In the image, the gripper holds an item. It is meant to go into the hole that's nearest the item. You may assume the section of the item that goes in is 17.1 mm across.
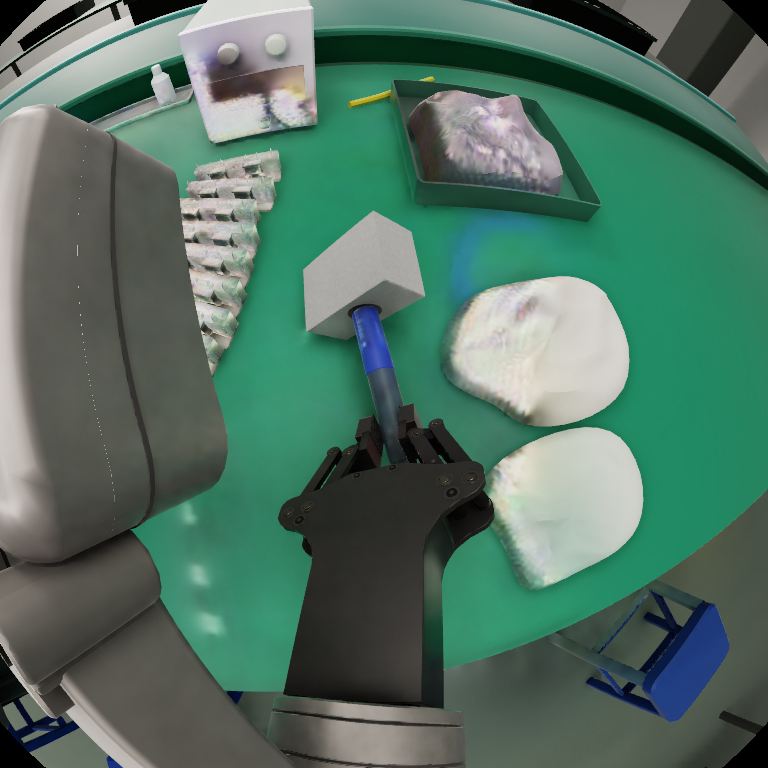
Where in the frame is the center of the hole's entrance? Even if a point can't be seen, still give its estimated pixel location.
(364, 312)

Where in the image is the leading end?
(364, 311)

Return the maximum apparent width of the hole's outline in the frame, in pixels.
34

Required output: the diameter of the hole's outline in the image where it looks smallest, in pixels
15

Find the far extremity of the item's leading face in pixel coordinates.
(365, 317)

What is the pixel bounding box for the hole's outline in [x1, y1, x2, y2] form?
[347, 303, 381, 319]

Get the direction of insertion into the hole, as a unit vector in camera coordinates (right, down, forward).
[-0.13, -0.96, 0.25]

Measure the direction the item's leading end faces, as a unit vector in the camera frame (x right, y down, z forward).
[-0.25, -0.93, 0.27]

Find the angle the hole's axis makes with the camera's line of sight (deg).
63

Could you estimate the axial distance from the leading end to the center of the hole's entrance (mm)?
1.2

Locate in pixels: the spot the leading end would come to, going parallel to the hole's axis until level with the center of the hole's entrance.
(364, 310)

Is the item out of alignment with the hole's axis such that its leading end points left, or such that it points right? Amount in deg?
7° left

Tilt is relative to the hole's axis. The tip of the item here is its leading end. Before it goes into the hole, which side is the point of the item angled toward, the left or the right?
It's angled toward the left.
